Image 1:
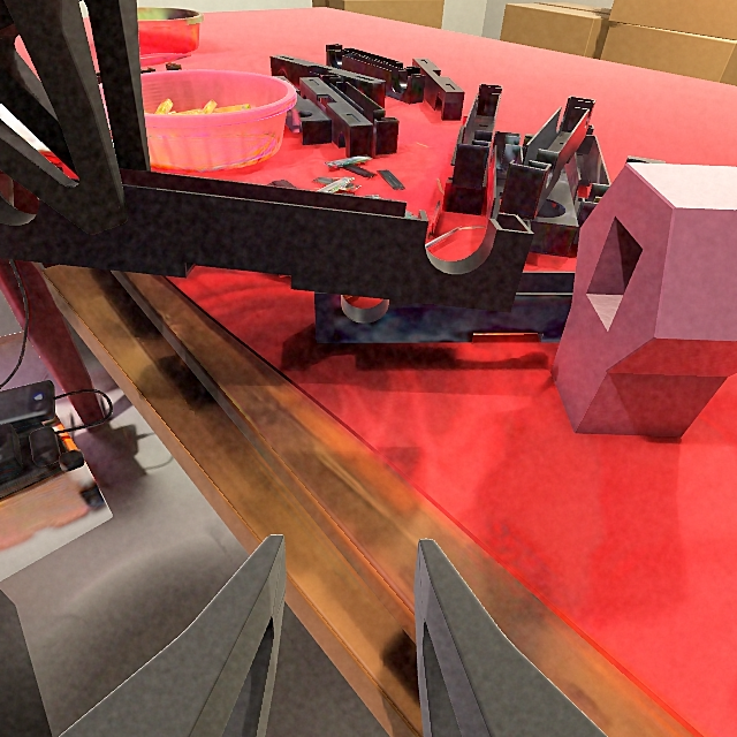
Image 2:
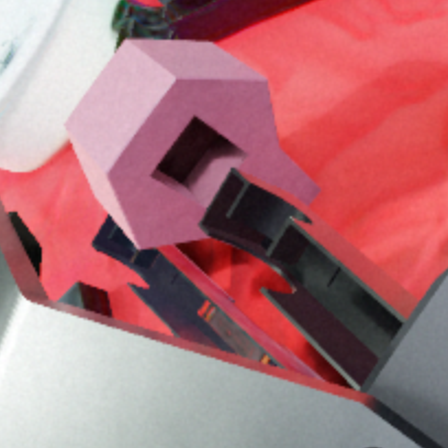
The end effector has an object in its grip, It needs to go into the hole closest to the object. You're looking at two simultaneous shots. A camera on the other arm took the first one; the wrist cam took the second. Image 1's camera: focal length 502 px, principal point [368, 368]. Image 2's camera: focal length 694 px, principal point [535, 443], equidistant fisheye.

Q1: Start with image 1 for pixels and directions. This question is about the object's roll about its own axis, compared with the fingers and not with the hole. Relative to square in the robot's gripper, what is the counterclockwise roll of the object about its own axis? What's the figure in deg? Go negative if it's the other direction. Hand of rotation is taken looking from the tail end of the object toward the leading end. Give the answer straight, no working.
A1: +1.0
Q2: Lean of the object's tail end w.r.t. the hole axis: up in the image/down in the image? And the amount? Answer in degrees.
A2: up, 4.1 degrees
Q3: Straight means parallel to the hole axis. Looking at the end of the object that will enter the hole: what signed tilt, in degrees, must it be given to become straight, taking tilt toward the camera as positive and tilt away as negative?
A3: 2.5°
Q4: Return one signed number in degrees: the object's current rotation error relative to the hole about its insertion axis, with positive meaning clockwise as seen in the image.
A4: -7.9
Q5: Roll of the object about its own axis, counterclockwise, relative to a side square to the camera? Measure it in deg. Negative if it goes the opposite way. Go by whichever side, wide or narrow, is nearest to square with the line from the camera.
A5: -19.3
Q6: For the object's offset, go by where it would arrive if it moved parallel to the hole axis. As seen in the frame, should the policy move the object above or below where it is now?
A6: Below
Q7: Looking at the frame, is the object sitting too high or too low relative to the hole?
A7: Too high
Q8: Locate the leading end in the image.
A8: [514, 263]
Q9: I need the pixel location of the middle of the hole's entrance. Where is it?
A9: [611, 274]
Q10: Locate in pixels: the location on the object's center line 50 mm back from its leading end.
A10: [376, 247]
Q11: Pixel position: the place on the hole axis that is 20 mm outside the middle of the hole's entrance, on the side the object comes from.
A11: [556, 272]
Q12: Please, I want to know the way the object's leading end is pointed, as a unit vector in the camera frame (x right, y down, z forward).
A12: [0.99, 0.10, 0.07]
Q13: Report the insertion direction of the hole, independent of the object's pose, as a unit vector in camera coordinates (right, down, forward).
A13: [1.00, 0.04, 0.01]
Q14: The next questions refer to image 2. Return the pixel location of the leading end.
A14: [246, 208]
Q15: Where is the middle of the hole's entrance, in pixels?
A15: [201, 164]
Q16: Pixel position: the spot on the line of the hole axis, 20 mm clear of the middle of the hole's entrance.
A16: [227, 188]
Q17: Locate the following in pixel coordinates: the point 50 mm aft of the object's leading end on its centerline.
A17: [330, 286]
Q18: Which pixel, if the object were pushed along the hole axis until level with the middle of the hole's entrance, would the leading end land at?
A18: [195, 162]
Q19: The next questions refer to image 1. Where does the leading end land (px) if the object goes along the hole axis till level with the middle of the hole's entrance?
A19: [613, 267]
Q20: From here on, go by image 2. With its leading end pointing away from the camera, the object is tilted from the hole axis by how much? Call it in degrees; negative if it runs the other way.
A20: +4.8
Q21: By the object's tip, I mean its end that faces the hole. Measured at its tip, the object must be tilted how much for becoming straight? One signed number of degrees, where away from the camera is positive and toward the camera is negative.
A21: -4.8°
